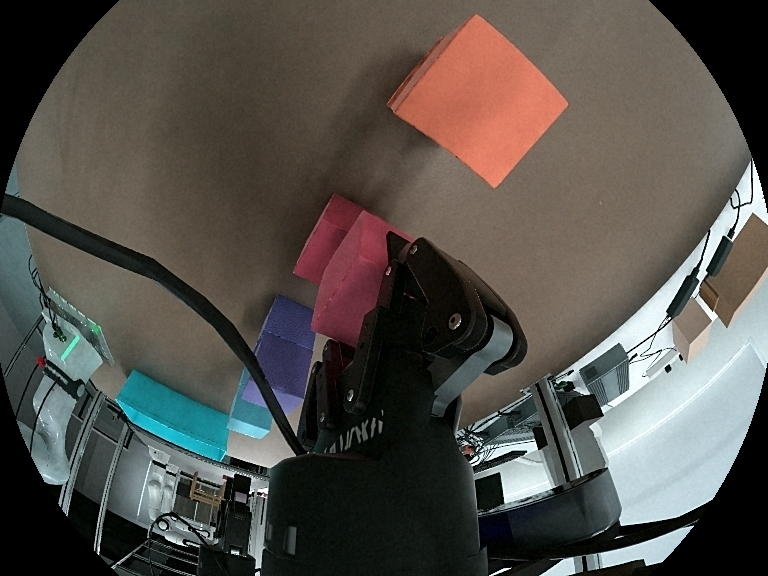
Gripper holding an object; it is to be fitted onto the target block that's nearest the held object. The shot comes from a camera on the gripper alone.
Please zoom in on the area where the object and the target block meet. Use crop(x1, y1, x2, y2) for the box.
crop(250, 70, 570, 390)
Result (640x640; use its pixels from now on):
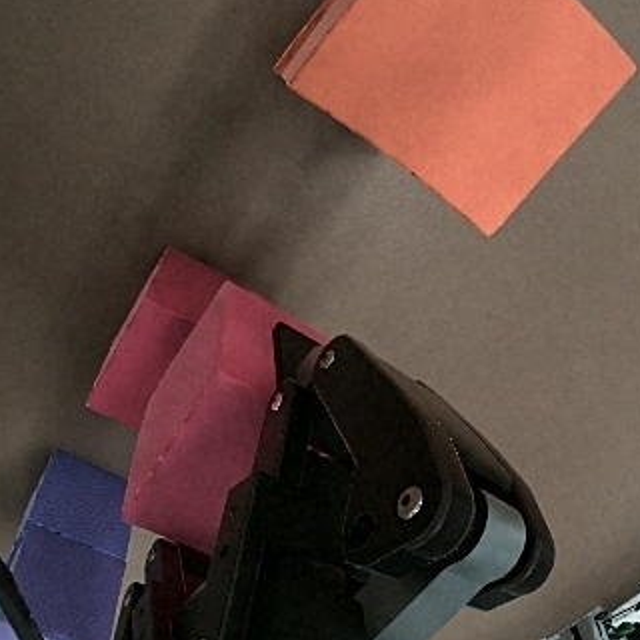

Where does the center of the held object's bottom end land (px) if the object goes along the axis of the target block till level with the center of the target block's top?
(253, 357)

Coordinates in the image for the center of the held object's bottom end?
(253, 380)

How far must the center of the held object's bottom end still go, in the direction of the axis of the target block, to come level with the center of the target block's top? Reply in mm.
16 mm

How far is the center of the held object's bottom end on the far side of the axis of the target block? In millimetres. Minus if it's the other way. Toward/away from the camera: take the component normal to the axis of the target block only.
-18

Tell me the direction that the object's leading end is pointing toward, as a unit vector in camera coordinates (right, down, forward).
[-0.01, -0.64, 0.77]

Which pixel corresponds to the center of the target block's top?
(178, 388)

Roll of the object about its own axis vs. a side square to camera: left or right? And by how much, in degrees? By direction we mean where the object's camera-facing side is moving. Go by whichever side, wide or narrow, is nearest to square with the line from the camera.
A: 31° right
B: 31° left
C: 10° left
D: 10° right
A

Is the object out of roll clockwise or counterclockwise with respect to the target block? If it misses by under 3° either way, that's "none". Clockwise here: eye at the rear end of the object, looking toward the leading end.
none

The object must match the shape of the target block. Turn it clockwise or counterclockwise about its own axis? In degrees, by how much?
Clockwise, 1°

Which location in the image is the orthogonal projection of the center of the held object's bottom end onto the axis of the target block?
(173, 412)

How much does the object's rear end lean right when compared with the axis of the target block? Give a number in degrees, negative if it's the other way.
-1
